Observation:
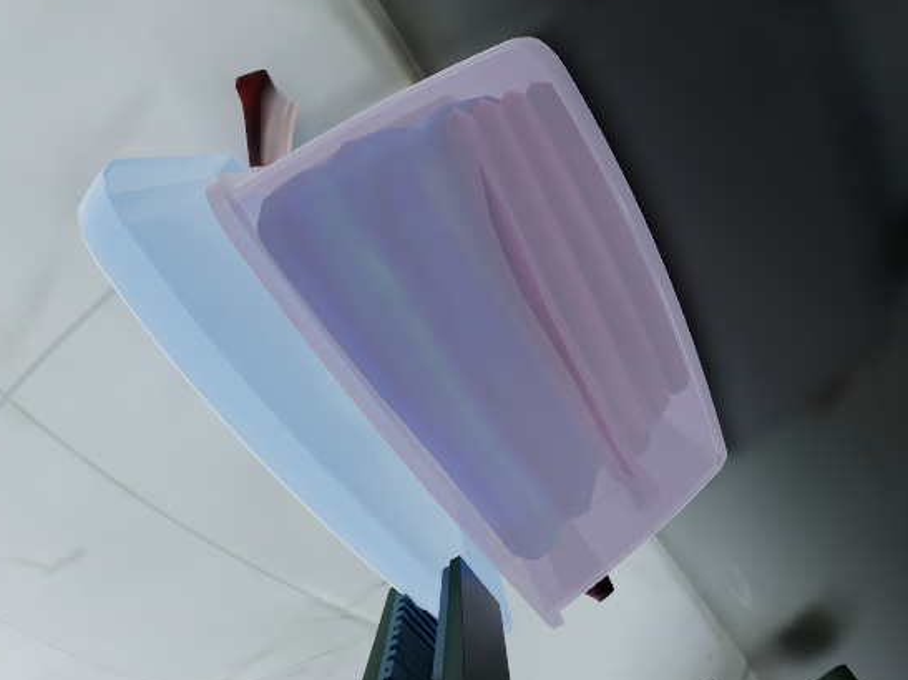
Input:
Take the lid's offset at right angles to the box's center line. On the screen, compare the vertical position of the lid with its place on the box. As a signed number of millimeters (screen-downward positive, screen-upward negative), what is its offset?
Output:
-17.1 mm

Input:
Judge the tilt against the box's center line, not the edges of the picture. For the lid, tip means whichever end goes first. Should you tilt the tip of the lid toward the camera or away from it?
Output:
away

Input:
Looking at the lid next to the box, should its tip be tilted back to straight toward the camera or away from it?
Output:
Its tip should be tilted back away from the camera.
